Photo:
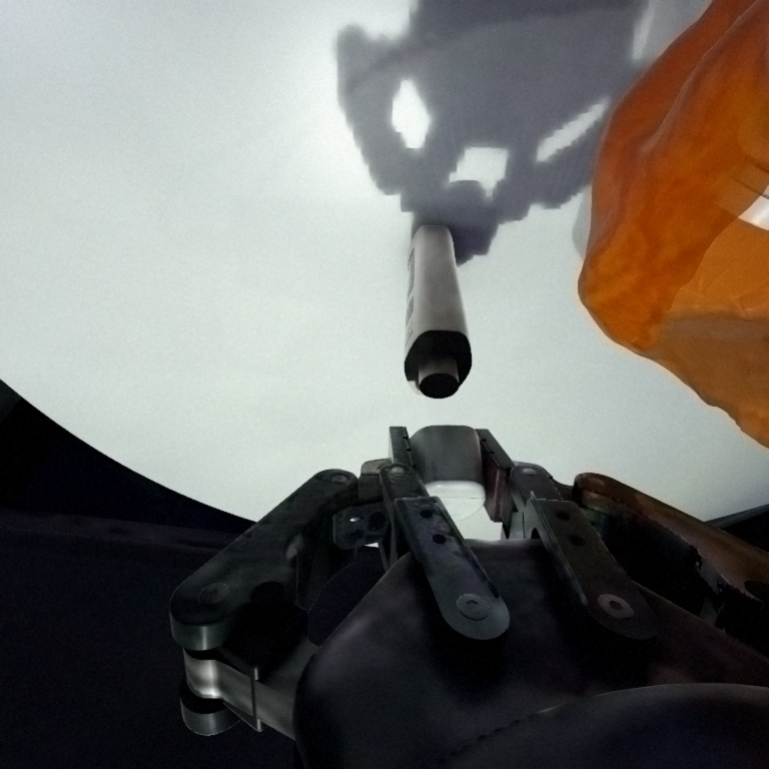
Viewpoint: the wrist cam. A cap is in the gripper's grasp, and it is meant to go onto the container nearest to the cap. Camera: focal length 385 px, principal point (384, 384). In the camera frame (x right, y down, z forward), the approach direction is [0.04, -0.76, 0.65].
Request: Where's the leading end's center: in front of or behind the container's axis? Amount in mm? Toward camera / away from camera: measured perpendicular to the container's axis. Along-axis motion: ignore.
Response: behind, 5.7 mm
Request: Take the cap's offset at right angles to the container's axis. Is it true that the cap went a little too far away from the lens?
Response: Yes
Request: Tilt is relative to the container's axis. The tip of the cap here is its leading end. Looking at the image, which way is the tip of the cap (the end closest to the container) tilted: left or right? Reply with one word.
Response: left
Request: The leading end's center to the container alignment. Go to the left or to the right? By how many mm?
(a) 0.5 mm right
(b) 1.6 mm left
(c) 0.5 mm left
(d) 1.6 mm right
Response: d
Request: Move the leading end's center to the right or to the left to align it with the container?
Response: right
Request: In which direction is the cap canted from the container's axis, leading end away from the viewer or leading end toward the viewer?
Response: toward
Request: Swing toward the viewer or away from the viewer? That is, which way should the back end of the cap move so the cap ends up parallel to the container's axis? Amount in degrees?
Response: toward, 6 degrees
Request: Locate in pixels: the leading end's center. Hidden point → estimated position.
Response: (439, 451)
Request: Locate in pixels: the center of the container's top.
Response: (439, 386)
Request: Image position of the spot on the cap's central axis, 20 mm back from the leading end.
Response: (444, 499)
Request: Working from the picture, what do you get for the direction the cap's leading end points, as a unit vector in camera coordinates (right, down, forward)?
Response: [-0.01, -0.82, 0.58]
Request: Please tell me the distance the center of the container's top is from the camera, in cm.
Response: 17.8 cm
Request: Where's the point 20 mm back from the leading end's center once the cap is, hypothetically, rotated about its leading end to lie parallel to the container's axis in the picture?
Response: (442, 497)
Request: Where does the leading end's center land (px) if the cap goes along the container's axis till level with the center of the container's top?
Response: (436, 394)
